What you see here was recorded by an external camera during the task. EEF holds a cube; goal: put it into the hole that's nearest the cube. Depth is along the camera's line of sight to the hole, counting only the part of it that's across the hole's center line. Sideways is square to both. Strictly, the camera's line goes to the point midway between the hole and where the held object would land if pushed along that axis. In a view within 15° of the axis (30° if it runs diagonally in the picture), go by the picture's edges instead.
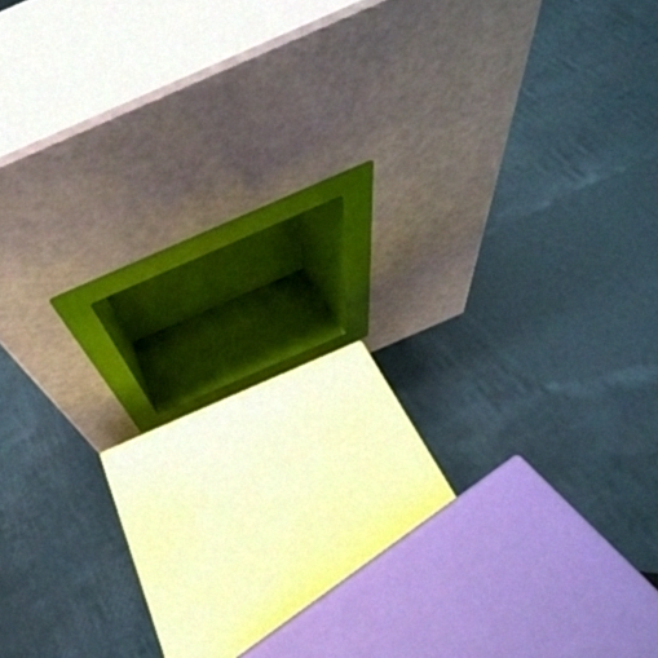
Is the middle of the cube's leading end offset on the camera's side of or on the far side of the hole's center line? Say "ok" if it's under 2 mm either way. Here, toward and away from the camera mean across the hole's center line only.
ok

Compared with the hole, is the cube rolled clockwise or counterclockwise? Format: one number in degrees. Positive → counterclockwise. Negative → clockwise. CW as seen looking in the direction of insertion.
1

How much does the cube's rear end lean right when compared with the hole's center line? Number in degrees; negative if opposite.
10

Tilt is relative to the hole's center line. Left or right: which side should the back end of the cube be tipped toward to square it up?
Left

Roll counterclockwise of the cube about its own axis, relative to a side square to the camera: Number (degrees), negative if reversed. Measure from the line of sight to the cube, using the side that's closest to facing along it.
-7
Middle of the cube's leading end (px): (371, 578)
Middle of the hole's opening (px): (236, 320)
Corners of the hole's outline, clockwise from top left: (89, 304), (343, 194), (346, 333), (157, 414)
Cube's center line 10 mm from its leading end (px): (415, 638)
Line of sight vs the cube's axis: 86°
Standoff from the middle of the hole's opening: 5.7 cm
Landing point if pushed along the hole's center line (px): (237, 321)
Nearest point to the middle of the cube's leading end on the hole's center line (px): (370, 578)
